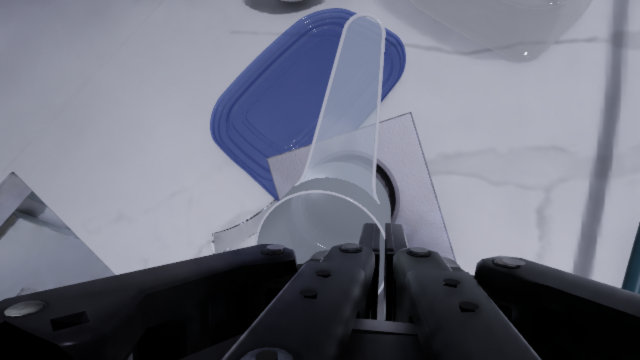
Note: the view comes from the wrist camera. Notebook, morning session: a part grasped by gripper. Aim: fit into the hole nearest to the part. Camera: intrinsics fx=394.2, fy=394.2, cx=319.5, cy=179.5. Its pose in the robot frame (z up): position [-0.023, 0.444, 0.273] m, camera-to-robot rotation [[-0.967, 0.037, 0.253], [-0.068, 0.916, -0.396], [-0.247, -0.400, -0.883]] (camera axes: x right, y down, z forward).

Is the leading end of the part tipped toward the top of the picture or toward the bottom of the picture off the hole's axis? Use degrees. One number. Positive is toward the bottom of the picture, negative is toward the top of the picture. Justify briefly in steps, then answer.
Leading end at (340,208)
30 mm back along its center line: (329,235)
If it were straight, that would be at (328,219)
The difference has a component of 16.6 px toward the bottom of the picture
At about 2.59 px/mm, that's 16.6 / 2.59 = 6.4 mm
Its rear end leans asin(6.4 / 30) = 12° that way, so its leading end points toward the top of the picture
Final answer: -12
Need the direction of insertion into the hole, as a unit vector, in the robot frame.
[0.05, -0.46, -0.89]
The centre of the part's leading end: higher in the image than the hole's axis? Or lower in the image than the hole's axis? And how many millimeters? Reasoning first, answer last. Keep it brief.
Leading end at (340,208), hole at (349,200)
Gap along the axis ≈ 22.0 mm
Pushed straight in, it lands at (346,203)
Its miss has a component of 3.2 px toward the bottom of the picture
Scale that way ≈ 1.95 px/mm
Offset = 3.2 / 1.95 = 1.6 mm
Final answer: lower, 1.6 mm
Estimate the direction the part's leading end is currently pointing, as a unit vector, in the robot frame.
[0.04, -0.64, -0.77]
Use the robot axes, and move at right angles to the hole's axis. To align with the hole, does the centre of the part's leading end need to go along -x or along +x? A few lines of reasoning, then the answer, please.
Move right ≈ 1.1 mm, along [-1.00, 0.02, -0.07]
Move toward the bottom of the picture ≈ -1.6 mm, along [0.05, 0.89, -0.46]
x: 1.1 × -1.0 + -1.6 × 0.05 = -1.2 mm
Final answer: -x
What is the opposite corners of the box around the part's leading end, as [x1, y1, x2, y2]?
[293, 161, 389, 253]
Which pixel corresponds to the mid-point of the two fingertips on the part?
(382,252)
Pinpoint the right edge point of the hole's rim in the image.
(395,201)
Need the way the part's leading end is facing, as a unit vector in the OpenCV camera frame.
[0.19, -0.27, 0.94]
